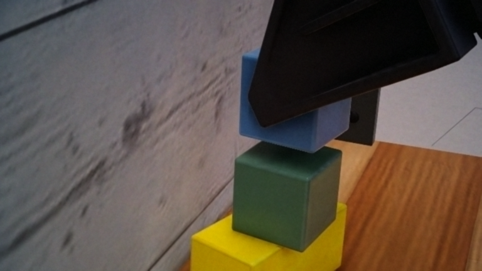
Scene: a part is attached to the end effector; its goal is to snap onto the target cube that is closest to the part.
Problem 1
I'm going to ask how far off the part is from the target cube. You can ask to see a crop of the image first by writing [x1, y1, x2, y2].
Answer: [190, 20, 390, 220]
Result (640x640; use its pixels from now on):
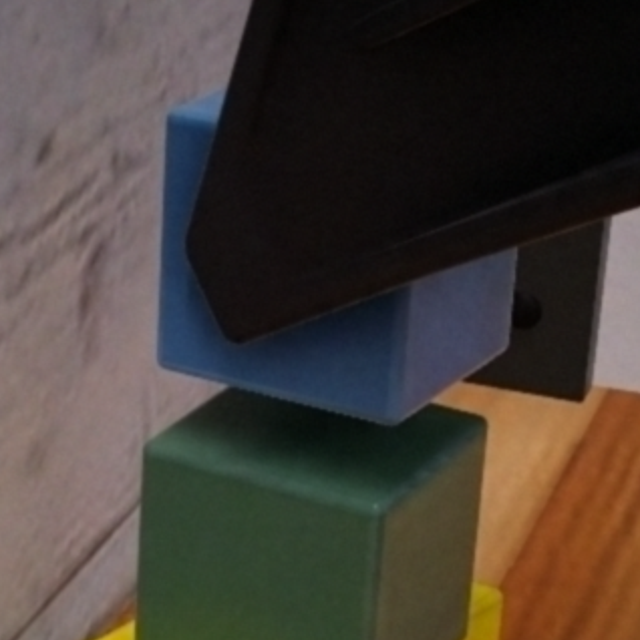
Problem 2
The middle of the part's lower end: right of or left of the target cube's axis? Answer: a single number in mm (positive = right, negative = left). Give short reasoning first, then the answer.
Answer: Leading end at (334, 360), target cube at (319, 427)
Gap along the axis ≈ 7.6 mm
Pushed straight on, it lands at (329, 423)
Its miss has a component of 10.4 px right
Scale that way ≈ 9.08 px/mm
Offset = 10.4 / 9.08 = 1.1 mm
Answer: 1.1
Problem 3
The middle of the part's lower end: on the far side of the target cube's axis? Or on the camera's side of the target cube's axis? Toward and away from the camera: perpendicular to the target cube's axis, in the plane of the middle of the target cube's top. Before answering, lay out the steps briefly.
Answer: Leading end at (334, 360), target cube at (319, 427)
Gap along the axis ≈ 7.6 mm
Pushed straight on, it lands at (329, 423)
Its miss has a component of 4.2 px away from the camera
Scale that way ≈ 3.68 px/mm
Offset = 4.2 / 3.68 = 1.1 mm
Answer: far side
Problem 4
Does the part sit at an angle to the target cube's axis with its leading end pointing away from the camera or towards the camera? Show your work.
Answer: Leading end at (334, 360)
10 mm back along its center line: (340, 274)
If it were straight, that would be at (340, 275)
The difference has a component of 1.2 px away from the camera
At about 3.27 px/mm, that's 1.2 / 3.27 = 0.4 mm
Its top leans asin(0.4 / 10) = 2° that way, so its leading end points towards the camera
Answer: towards
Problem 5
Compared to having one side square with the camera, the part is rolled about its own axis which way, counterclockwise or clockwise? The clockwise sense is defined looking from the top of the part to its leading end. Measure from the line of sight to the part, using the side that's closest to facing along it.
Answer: clockwise
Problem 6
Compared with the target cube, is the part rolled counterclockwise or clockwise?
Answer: clockwise
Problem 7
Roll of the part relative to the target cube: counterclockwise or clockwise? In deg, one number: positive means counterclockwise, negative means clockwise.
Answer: -2
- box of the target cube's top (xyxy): [137, 355, 494, 509]
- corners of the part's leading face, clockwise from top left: (151, 370), (280, 299), (511, 351), (395, 431)
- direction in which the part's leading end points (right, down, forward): [-0.04, 0.93, 0.36]
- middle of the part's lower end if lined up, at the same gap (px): (323, 364)
